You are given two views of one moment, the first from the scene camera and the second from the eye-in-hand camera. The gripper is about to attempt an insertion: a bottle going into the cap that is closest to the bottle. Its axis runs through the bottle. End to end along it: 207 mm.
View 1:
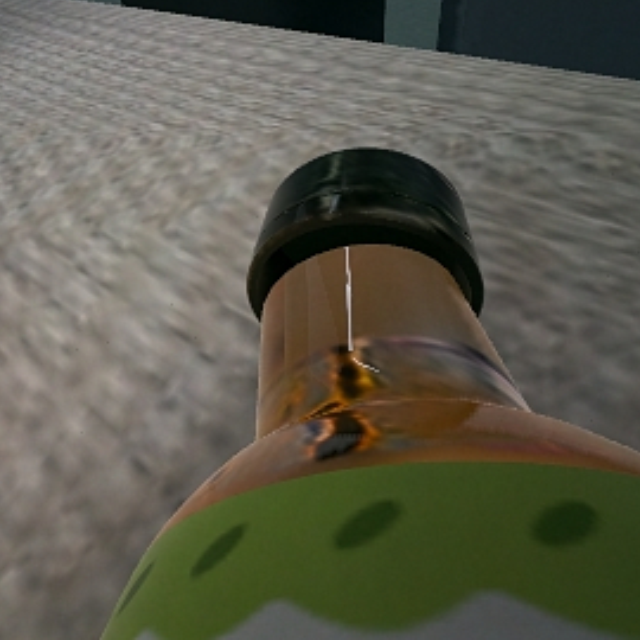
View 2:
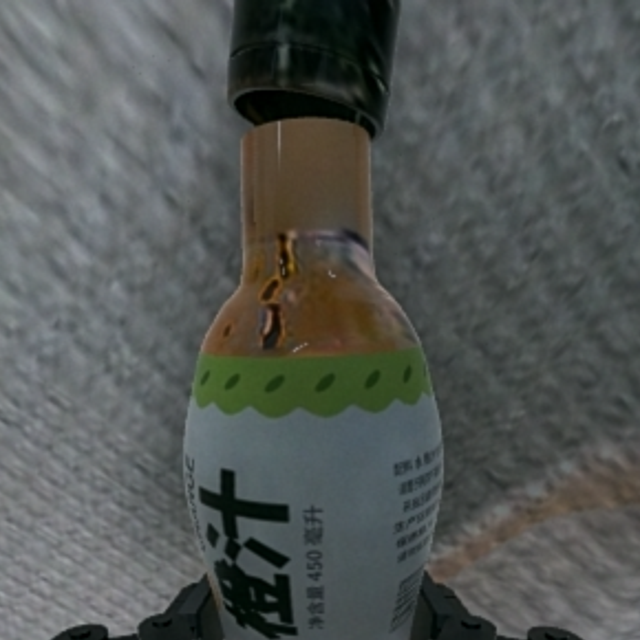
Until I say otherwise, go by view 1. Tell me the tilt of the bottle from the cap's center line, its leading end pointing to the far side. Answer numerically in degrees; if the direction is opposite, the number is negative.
2
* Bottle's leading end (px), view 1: [357, 317]
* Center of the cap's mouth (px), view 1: [356, 301]
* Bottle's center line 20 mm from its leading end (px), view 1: [386, 444]
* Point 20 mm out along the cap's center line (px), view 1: [352, 421]
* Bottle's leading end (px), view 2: [304, 142]
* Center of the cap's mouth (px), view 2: [306, 121]
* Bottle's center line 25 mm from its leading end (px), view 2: [308, 283]
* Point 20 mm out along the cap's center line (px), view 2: [293, 239]
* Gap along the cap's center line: 3.3 mm
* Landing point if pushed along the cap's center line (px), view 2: [307, 120]
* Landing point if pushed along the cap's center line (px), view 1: [358, 300]
